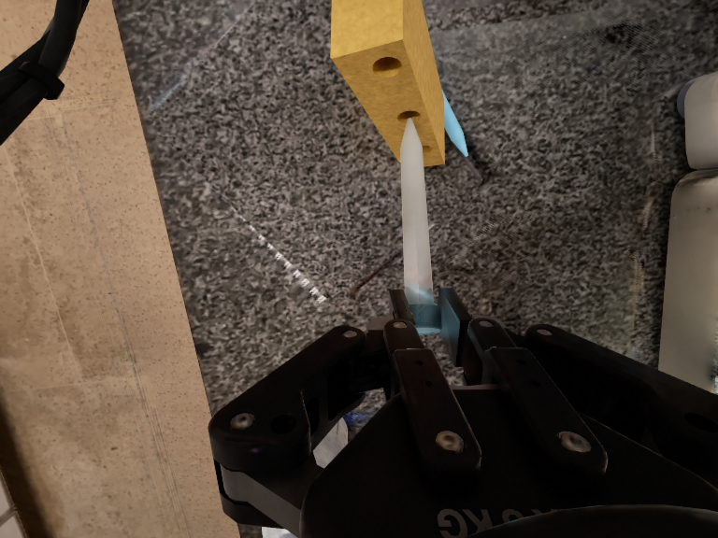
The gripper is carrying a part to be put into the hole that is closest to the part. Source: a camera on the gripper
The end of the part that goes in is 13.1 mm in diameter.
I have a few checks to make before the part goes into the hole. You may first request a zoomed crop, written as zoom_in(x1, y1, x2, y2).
zoom_in(350, 110, 470, 230)
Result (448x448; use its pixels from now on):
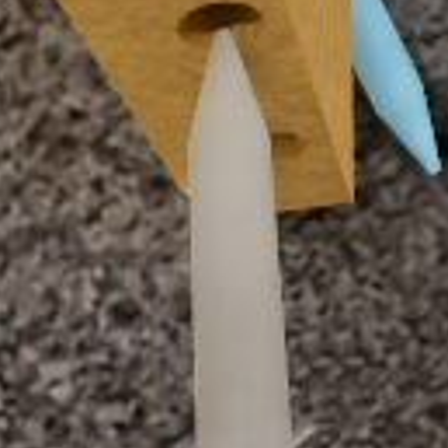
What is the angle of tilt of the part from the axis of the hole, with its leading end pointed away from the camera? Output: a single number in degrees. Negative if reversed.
+15
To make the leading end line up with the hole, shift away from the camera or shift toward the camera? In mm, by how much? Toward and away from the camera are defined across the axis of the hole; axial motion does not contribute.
0.0 mm
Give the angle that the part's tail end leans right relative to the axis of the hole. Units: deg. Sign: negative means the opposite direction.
+2
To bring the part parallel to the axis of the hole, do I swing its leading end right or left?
right
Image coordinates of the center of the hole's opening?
[221, 26]
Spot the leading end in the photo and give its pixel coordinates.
[222, 35]
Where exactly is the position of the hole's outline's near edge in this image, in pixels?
[221, 1]
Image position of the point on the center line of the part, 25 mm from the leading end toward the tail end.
[229, 156]
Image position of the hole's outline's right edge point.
[266, 23]
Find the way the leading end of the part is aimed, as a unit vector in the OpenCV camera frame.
[0.01, -0.94, 0.35]
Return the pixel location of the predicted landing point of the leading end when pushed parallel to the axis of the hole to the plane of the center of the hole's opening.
[222, 26]
